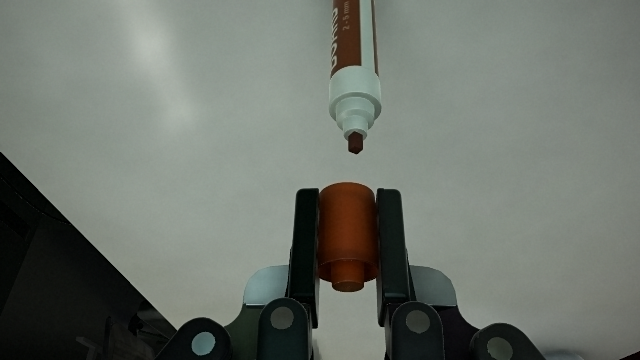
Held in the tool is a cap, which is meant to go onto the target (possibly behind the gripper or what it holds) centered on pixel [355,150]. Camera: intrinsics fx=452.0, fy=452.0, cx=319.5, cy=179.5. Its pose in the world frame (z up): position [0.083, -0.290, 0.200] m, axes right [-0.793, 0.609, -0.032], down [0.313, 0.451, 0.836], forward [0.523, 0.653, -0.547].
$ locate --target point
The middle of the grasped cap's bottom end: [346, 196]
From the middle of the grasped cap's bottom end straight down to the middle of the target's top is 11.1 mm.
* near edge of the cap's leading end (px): [346, 181]
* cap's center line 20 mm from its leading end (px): [347, 254]
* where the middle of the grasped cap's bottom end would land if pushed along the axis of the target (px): [346, 168]
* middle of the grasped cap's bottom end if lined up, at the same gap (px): [356, 179]
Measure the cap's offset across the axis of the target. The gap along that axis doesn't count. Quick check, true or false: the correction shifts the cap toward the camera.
True
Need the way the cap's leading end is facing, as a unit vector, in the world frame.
[0.01, -0.01, -1.00]
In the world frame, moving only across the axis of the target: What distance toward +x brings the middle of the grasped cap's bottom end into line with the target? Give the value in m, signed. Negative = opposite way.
-0.008
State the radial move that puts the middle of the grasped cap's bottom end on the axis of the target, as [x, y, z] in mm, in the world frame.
[-8.1, -6.5, 0.0]
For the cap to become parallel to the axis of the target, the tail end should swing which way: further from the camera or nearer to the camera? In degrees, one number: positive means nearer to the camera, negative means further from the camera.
0.1
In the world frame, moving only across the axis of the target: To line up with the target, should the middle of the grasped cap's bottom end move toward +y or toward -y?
-y
